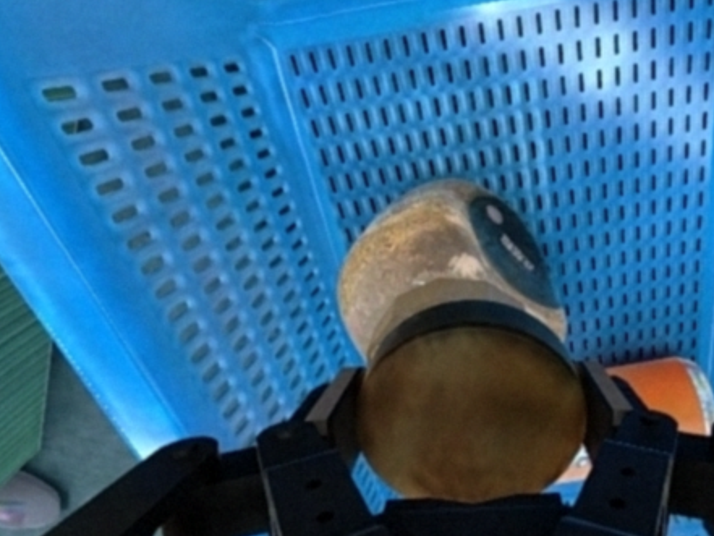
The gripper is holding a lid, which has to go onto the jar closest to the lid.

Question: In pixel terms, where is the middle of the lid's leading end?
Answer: (472, 393)

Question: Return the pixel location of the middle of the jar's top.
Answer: (456, 376)

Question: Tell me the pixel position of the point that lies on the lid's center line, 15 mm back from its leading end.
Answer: (472, 423)

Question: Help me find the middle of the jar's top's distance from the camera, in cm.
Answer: 16.0 cm

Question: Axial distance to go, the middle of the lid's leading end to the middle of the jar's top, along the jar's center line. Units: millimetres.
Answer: 8 mm

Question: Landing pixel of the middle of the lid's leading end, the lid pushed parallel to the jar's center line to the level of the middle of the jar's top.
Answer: (471, 378)

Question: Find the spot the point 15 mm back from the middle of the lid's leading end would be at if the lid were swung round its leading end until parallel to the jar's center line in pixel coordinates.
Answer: (473, 427)

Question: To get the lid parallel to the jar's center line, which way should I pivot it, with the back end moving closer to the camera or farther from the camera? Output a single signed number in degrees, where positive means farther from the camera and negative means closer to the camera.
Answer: 5

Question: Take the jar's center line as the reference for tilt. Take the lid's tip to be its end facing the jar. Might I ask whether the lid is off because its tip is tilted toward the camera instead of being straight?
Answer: No

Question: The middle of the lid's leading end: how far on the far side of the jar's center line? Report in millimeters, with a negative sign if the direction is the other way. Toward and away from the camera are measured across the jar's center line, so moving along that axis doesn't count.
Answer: 1
